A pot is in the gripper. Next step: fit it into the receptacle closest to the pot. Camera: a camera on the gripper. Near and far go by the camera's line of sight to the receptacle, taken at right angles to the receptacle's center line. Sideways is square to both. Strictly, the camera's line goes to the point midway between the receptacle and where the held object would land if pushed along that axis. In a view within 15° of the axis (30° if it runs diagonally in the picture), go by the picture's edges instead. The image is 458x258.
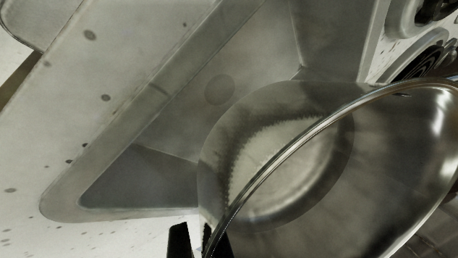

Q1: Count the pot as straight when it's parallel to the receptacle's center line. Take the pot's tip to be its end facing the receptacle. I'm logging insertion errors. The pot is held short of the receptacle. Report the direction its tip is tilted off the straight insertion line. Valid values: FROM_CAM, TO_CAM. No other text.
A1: FROM_CAM

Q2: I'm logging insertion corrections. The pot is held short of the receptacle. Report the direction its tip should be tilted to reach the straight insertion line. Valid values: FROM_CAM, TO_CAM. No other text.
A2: TO_CAM

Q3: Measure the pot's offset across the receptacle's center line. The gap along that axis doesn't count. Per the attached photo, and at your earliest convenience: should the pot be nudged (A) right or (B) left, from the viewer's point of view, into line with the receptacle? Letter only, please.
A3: A

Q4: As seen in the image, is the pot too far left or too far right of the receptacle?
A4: Too far left

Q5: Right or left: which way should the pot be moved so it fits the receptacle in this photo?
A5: right
